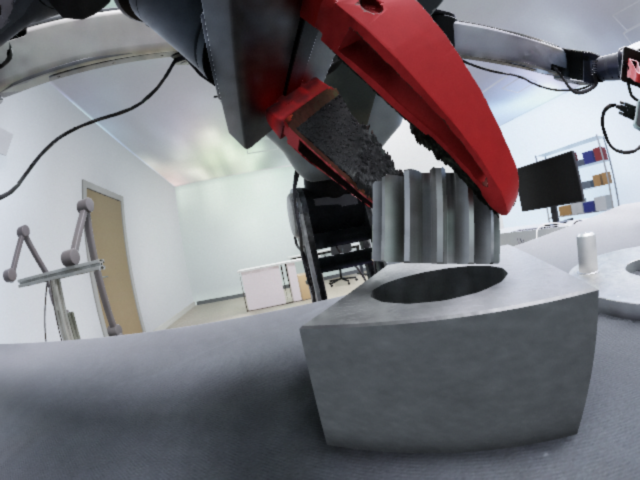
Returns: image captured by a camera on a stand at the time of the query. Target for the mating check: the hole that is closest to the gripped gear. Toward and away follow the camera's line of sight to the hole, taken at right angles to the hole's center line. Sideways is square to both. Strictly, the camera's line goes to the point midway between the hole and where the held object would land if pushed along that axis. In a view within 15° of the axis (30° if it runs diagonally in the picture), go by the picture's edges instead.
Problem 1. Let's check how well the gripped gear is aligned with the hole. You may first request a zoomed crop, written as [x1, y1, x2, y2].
[300, 110, 560, 370]
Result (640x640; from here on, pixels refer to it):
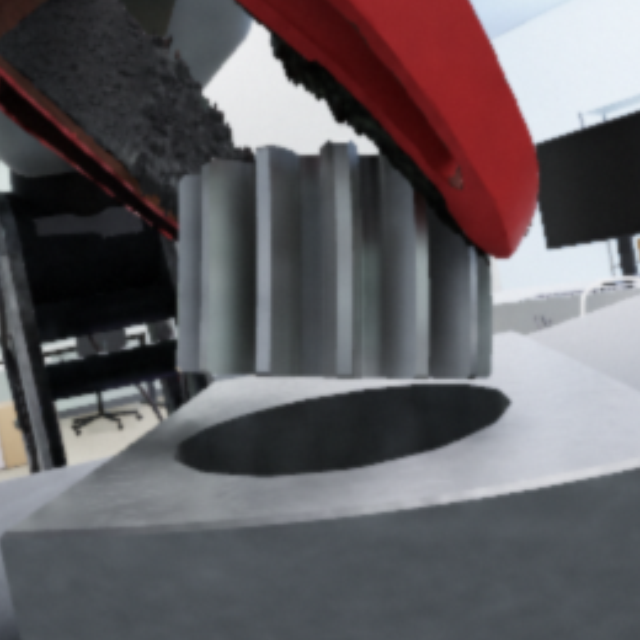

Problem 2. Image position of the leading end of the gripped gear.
[333, 375]

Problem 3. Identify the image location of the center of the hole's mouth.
[341, 422]

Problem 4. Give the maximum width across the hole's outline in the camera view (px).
341 px

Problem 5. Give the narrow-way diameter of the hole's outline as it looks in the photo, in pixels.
77 px

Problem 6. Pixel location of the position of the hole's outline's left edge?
[177, 446]

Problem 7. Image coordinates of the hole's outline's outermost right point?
[505, 392]

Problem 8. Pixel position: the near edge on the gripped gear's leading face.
[338, 378]

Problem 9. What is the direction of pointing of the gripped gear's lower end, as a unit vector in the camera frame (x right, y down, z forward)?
[-0.03, 1.00, -0.05]

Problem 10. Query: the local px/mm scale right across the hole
7.3

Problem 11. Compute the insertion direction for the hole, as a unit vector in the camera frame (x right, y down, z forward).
[0.19, 0.98, -0.01]

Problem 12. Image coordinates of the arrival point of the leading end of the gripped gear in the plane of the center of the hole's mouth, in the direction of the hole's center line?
[340, 423]

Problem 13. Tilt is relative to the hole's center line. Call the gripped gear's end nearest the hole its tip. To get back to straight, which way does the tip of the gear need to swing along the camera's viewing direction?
Away from the camera

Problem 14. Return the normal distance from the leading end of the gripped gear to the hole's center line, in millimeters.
0 mm
